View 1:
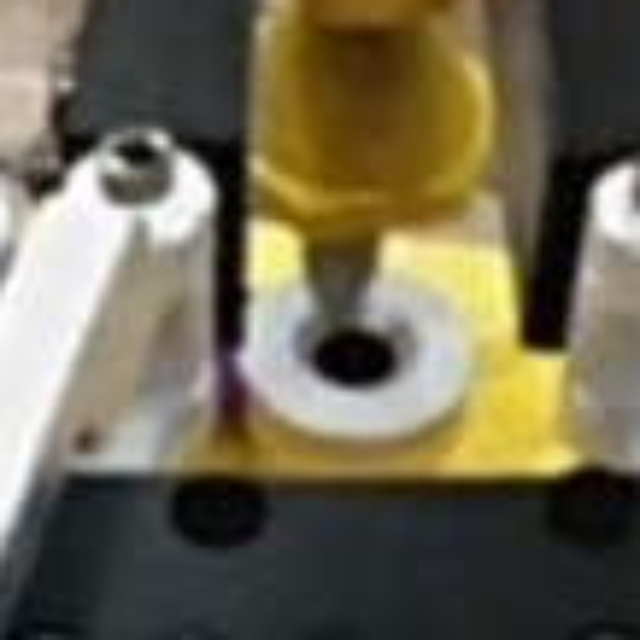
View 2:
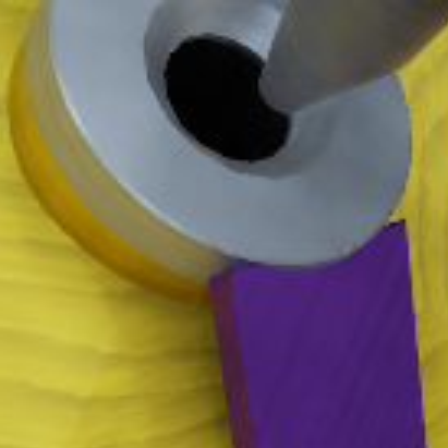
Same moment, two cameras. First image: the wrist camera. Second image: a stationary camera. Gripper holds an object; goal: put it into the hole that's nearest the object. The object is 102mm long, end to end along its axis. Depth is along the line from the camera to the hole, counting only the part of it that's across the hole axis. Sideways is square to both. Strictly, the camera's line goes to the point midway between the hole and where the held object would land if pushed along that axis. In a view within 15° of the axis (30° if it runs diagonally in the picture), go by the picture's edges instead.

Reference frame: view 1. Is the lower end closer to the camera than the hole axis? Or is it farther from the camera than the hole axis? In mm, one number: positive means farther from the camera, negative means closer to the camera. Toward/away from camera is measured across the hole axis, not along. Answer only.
0.1
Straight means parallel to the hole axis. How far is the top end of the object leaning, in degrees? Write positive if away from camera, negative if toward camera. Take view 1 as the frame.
-4°
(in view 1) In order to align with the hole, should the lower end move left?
no
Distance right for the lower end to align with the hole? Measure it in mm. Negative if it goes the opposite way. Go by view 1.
2.9
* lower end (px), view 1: (335, 321)
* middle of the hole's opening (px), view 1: (356, 344)
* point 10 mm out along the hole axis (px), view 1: (361, 289)
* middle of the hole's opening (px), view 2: (242, 82)
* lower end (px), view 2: (280, 92)
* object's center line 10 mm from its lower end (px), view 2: (345, 23)
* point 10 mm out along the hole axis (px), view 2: (297, 15)
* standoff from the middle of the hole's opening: 3.8 mm
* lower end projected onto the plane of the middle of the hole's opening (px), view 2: (259, 116)
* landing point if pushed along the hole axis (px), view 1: (333, 341)
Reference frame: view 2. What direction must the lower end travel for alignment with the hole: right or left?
left
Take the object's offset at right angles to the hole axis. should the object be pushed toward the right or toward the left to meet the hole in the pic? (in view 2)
toward the left
